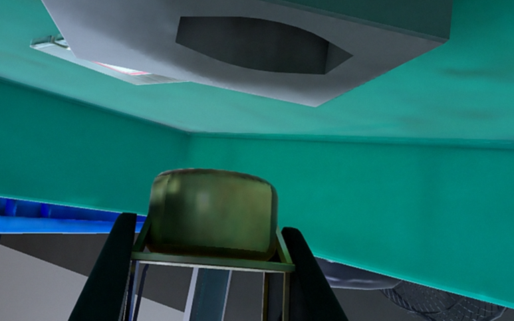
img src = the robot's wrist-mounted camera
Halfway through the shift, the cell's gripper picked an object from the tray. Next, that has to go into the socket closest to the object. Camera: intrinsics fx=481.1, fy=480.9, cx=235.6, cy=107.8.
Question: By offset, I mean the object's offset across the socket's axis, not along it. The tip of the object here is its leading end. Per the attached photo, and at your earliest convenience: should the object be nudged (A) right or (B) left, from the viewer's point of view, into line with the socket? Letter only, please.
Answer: A
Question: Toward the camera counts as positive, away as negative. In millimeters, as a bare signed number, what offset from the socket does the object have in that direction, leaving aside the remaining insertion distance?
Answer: -17.9
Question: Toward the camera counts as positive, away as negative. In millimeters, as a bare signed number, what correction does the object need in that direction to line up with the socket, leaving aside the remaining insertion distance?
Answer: 17.9
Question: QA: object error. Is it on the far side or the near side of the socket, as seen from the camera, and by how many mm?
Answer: Far side, 17.9 mm
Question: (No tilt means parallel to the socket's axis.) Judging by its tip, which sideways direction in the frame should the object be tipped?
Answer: Right
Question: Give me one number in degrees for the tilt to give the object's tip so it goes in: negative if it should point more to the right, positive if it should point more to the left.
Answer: -5.4°
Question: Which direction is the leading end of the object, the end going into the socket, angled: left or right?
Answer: left
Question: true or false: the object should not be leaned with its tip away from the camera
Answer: true
